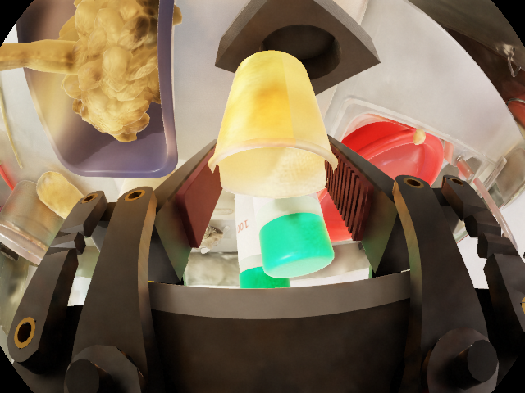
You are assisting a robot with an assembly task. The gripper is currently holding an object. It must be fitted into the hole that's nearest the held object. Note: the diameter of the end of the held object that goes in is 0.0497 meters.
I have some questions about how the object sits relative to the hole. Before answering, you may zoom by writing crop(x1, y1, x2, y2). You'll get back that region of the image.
crop(160, 0, 410, 250)
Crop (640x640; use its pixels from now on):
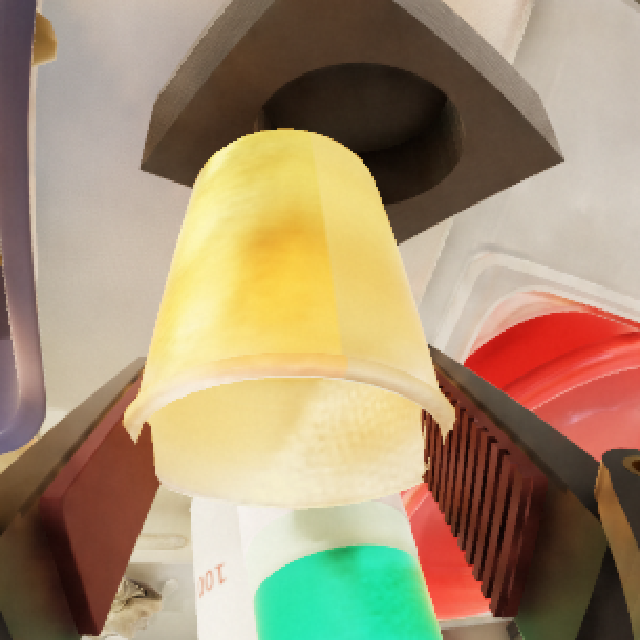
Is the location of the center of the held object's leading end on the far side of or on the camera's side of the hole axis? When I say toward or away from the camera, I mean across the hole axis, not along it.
far side
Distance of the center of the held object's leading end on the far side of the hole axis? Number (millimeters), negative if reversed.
3
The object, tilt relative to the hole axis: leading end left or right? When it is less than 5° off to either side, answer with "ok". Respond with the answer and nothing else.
ok
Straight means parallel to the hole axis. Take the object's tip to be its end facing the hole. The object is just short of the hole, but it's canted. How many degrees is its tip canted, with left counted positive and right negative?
+2°
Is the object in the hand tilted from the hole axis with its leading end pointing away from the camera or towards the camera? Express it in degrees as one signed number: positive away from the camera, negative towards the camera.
10
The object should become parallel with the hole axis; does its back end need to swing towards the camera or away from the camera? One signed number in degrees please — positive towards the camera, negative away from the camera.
-10
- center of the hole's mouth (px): [359, 144]
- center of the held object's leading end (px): [284, 200]
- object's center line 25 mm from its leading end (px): [286, 269]
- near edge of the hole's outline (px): [361, 62]
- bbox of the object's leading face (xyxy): [193, 127, 375, 260]
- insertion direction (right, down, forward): [0.03, -0.99, 0.13]
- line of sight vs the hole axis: 44°
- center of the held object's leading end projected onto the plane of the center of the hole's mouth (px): [285, 154]
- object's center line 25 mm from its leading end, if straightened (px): [283, 281]
